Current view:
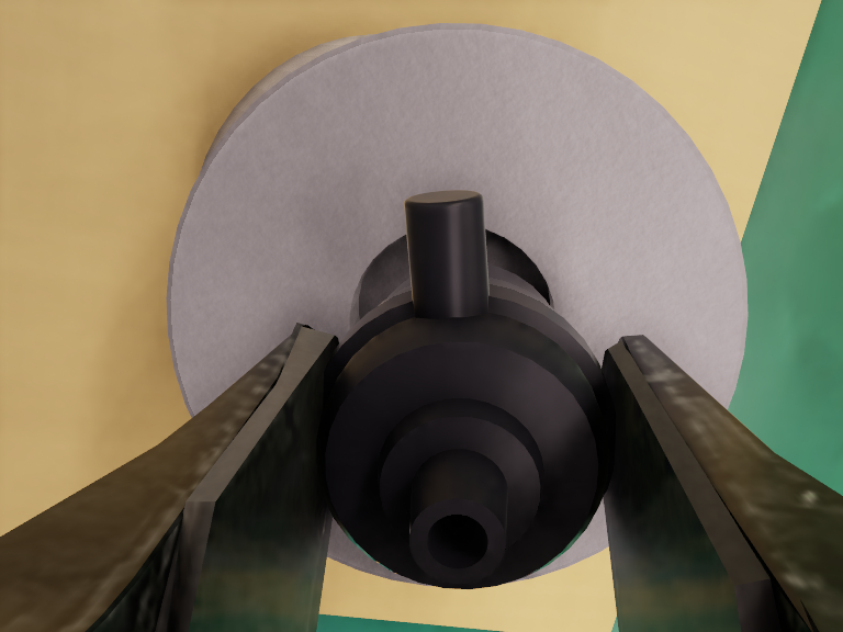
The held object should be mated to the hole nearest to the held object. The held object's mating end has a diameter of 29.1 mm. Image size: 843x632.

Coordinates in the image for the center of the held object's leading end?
[465, 357]
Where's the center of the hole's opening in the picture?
[452, 326]
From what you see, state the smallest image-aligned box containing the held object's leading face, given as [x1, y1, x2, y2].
[367, 261, 565, 448]
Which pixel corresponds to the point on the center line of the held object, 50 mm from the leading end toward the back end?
[457, 539]
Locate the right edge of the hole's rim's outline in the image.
[555, 333]
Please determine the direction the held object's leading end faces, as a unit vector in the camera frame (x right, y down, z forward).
[0.06, -0.30, 0.95]
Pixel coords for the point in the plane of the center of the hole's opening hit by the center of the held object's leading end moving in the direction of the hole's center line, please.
[465, 351]
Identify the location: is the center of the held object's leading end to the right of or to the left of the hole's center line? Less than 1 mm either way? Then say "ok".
right
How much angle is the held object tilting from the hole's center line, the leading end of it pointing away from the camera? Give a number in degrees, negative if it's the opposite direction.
-3.6
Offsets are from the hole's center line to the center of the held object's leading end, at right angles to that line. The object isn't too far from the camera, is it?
Yes, it is.
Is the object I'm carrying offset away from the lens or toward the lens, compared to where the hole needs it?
It's offset away from the lens.
